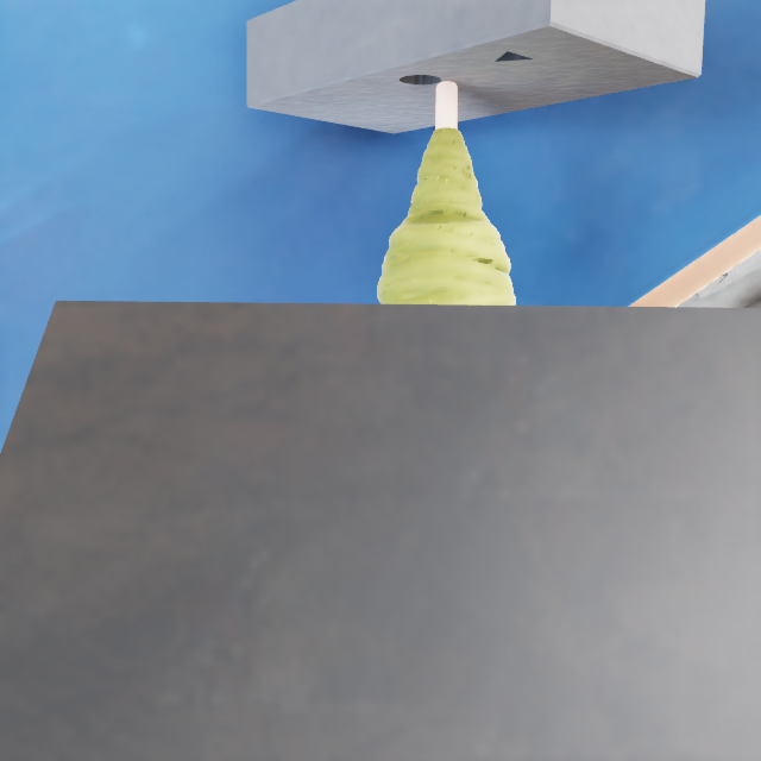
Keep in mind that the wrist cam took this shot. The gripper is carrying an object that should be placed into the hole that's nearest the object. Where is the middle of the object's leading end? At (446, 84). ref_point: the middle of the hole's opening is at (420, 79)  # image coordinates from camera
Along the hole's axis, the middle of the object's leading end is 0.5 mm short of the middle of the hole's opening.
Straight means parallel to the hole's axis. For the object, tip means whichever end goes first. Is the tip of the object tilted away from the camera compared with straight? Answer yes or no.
yes

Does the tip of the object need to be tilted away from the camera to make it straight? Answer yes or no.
no

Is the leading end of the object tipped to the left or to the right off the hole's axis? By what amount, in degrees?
left, 0.6°

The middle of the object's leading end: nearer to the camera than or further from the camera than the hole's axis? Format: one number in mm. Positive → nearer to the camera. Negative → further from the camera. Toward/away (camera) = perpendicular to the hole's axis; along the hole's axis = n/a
-1.7
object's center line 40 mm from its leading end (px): (444, 280)
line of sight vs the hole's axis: 76.7°
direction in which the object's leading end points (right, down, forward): [0.02, -1.00, 0.07]
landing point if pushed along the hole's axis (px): (446, 82)
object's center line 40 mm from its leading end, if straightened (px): (441, 283)
